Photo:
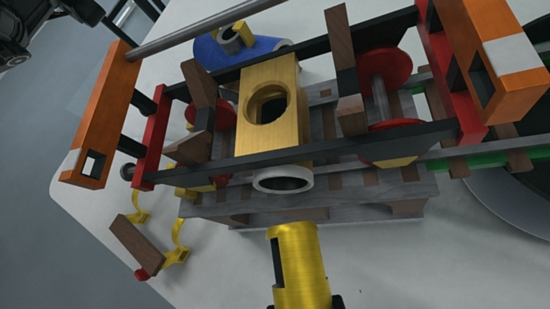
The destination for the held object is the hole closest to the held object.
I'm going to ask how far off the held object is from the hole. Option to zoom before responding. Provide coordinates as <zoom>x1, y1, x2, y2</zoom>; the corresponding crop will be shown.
<zoom>160, 89, 380, 309</zoom>
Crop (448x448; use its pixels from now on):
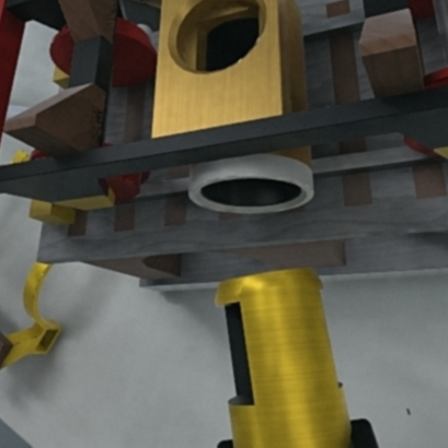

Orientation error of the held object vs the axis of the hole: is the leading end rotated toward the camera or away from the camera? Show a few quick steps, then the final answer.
If it were straight, the held object would be seen about 82° from end-on
It's seen about 86° from end-on
Its back end leans 86 - 82 = 4° away from the camera, so its leading end points toward the camera
Answer: Toward

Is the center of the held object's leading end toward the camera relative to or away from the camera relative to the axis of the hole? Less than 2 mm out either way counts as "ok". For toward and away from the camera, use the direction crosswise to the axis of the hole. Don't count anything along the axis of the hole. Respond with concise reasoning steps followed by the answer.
Leading end at (266, 275), hole at (250, 195)
Gap along the axis ≈ 26.6 mm
Pushed straight in, it lands at (263, 190)
Its miss has a component of 4.9 px toward the camera
Scale that way ≈ 0.91 px/mm
Offset = 4.9 / 0.91 = 5.4 mm
Answer: Toward

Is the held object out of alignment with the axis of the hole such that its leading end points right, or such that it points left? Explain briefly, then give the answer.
Leading end at (266, 275)
30 mm back along its center line: (284, 386)
If it were straight, that would be at (269, 388)
The difference has a component of 14.9 px right
At about 3.63 px/mm, that's 14.9 / 3.63 = 4.1 mm
Its back end leans asin(4.1 / 30) = 8° that way, so its leading end points left
Answer: Left

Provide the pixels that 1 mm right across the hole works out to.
3.0

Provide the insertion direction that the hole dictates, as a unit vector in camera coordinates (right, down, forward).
[-0.01, -0.91, 0.40]

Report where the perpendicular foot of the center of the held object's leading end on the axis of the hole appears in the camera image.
(252, 278)

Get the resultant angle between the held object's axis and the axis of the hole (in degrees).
9 degrees

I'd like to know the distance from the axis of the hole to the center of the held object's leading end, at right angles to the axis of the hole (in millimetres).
6.9 mm
